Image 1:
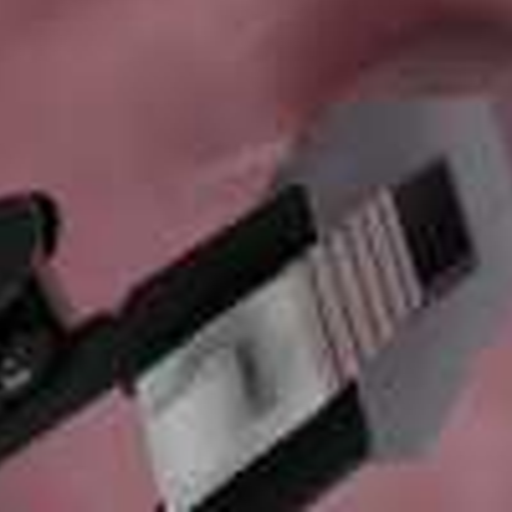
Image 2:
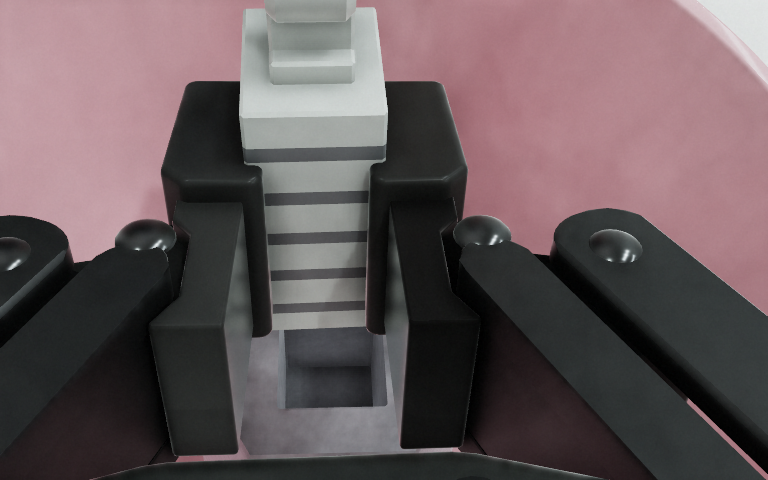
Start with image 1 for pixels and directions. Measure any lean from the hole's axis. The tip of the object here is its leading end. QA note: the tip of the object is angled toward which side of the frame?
Right

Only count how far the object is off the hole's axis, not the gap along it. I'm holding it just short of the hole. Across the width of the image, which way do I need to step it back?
To the right.
